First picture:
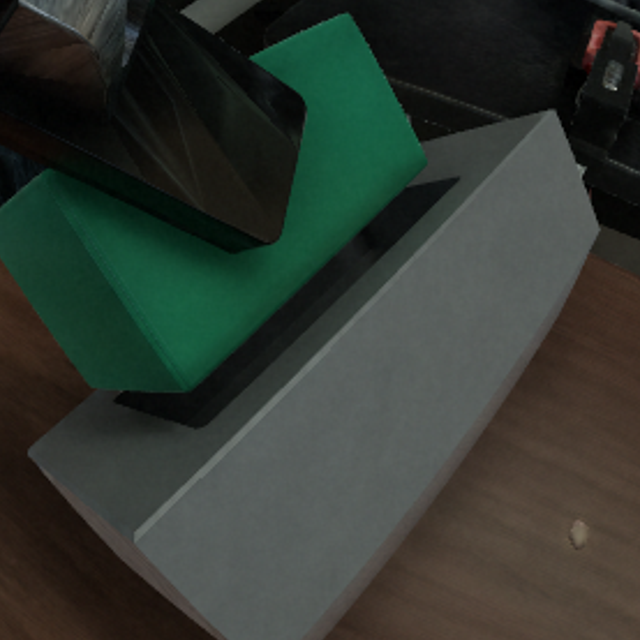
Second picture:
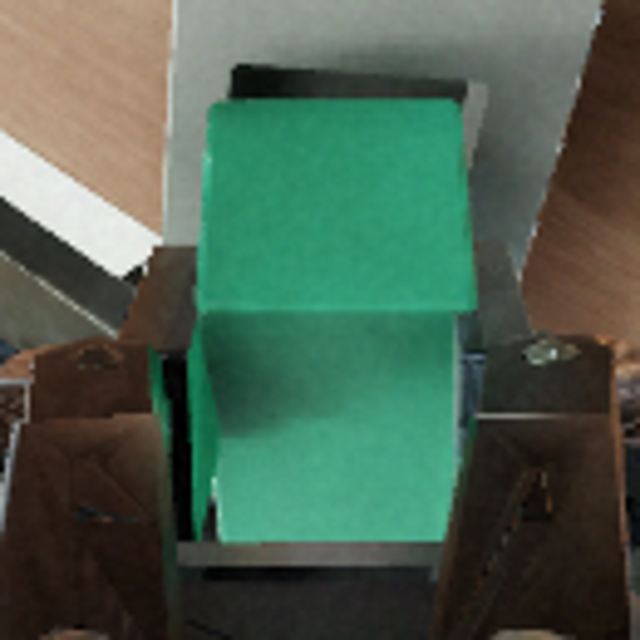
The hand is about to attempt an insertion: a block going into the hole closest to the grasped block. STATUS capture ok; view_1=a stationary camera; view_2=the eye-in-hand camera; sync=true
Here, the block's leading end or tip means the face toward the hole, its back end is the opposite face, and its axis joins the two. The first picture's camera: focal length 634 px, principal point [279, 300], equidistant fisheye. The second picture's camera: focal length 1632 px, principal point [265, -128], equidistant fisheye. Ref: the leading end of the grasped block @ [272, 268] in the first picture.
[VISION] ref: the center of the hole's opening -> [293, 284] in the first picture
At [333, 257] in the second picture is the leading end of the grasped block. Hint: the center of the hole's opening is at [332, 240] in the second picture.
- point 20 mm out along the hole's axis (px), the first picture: [227, 173]
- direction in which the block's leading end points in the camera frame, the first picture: [0.48, 0.82, 0.31]
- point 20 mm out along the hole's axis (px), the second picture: [329, 371]
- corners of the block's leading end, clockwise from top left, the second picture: [206, 95], [462, 95], [436, 385], [230, 384]
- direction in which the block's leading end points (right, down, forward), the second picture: [0.03, -0.64, 0.77]
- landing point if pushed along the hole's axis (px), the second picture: [334, 231]
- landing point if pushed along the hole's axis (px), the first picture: [286, 290]
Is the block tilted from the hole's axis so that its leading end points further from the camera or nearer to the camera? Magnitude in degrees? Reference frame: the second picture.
nearer, 1 degree
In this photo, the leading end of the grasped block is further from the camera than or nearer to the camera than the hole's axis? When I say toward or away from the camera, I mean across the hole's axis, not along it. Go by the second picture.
nearer
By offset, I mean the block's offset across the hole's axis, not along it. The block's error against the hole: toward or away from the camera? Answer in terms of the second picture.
Toward
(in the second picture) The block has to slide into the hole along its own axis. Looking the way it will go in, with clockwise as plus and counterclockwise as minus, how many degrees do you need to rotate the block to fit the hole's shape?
+6°
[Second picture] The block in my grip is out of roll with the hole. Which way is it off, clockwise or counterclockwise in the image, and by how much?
Counterclockwise, by 6°.
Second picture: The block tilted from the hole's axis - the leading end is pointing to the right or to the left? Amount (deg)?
left, 1 degree
